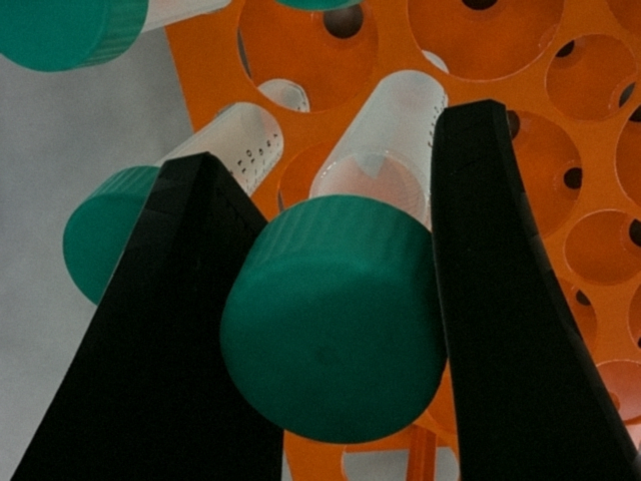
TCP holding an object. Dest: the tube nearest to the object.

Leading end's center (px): (349, 293)
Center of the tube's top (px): (370, 207)
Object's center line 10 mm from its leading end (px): (329, 349)
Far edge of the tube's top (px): (351, 262)
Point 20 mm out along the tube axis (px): (347, 272)
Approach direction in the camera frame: [0.18, -0.38, 0.91]
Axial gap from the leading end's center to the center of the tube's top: 24.2 mm
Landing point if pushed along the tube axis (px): (377, 210)
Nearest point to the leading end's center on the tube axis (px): (340, 290)

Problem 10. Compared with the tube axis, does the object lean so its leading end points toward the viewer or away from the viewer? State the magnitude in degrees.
3 degrees toward

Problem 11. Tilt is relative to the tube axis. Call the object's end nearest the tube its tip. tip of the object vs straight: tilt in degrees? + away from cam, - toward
-3°
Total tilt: 3 degrees
